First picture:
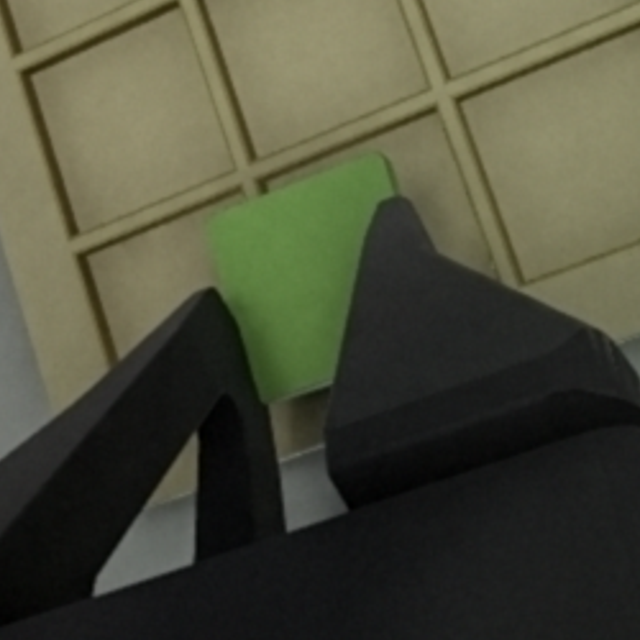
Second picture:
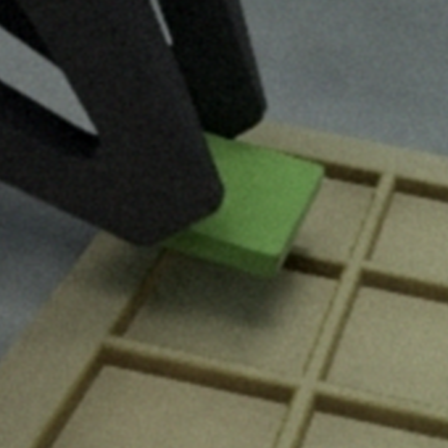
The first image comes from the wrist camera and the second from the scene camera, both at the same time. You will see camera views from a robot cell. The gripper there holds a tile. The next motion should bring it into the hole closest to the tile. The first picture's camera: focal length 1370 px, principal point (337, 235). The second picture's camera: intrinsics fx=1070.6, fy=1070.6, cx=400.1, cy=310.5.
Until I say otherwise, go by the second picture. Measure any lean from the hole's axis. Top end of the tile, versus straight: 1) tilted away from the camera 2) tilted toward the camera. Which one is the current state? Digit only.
2
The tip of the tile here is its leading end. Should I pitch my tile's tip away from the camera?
No.
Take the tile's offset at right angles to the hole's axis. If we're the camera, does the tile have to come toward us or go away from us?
toward us
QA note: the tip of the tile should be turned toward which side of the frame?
Right
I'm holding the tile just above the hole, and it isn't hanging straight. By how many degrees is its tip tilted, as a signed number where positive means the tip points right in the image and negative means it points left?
-6°
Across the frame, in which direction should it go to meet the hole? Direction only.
right
